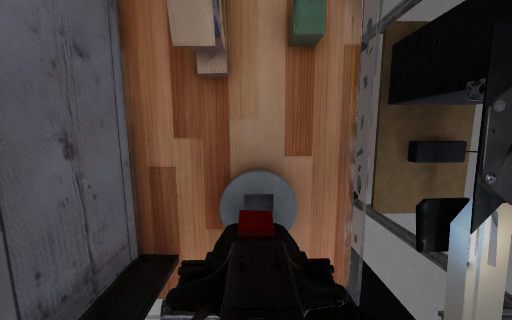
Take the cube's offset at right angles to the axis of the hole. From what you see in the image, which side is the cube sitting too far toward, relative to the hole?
The left
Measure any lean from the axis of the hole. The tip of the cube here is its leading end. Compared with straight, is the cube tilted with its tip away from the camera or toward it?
It's tilted with its tip toward the camera.
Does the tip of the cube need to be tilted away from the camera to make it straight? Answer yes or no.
yes
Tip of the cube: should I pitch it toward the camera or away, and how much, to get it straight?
Away, 18°
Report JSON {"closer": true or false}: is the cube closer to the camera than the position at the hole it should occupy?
{"closer": false}
